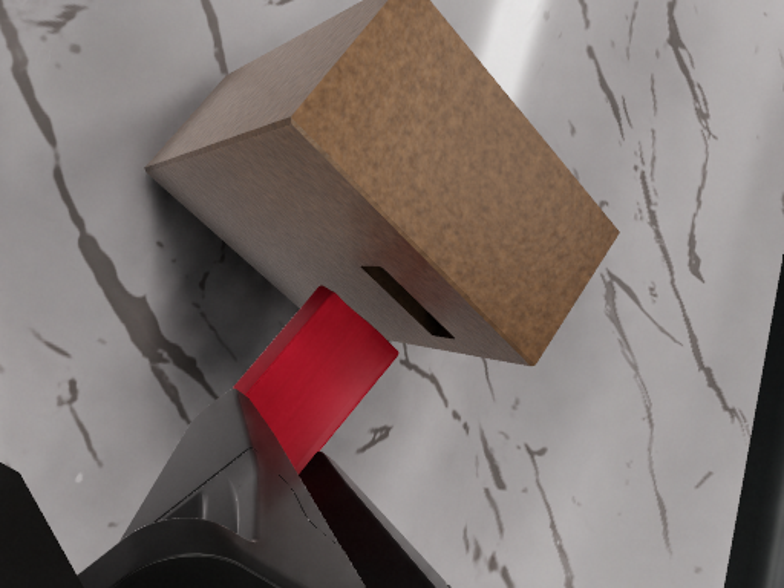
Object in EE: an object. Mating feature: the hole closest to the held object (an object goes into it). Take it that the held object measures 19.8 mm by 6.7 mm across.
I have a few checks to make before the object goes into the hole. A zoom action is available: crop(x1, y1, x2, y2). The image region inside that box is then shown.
crop(220, 200, 520, 500)
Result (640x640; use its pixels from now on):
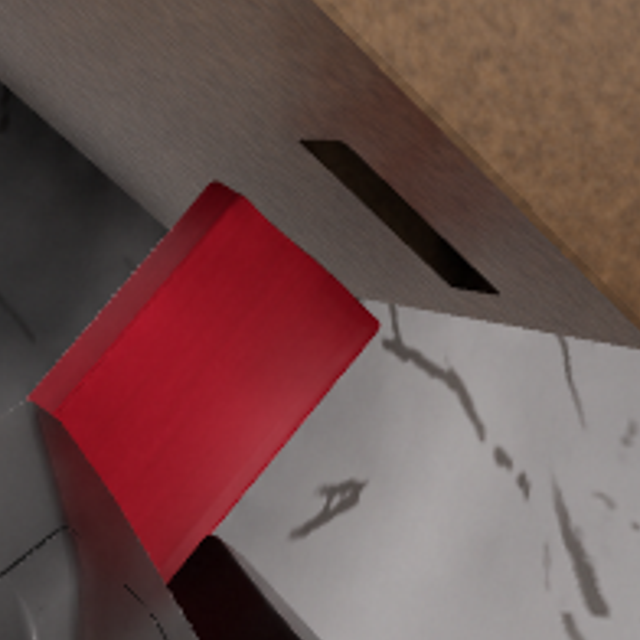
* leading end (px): (301, 250)
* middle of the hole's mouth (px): (400, 218)
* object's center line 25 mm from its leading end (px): (119, 468)
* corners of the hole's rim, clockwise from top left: (295, 138), (343, 140), (503, 296), (451, 288)
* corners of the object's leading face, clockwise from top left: (213, 175), (242, 192), (387, 324), (354, 303)
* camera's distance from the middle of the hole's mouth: 15.5 cm
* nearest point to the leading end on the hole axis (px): (359, 276)
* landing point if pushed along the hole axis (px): (342, 194)
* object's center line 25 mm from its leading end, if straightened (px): (134, 480)
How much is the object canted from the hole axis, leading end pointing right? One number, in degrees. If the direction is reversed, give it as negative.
4
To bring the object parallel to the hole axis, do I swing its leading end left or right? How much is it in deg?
left, 4°
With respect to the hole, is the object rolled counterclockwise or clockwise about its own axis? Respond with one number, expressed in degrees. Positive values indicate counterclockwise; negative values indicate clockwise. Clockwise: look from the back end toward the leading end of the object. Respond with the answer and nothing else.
-4
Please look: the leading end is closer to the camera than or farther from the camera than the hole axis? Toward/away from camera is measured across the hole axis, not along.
farther
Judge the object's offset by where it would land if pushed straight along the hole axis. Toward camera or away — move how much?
4.5 mm toward the camera.
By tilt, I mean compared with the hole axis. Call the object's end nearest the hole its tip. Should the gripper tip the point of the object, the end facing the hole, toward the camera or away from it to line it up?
Away from it
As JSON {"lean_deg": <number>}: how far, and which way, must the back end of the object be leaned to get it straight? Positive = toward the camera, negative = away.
{"lean_deg": 10}
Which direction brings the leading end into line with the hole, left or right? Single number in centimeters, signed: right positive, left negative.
0.55
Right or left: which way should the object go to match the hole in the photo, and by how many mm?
Right, 5.5 mm
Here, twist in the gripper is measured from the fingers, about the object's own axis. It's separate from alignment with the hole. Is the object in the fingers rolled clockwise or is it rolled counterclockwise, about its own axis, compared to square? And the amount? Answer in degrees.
counterclockwise, 2°
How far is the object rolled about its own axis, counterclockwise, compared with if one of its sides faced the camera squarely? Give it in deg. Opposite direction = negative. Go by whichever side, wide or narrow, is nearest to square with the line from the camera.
-29
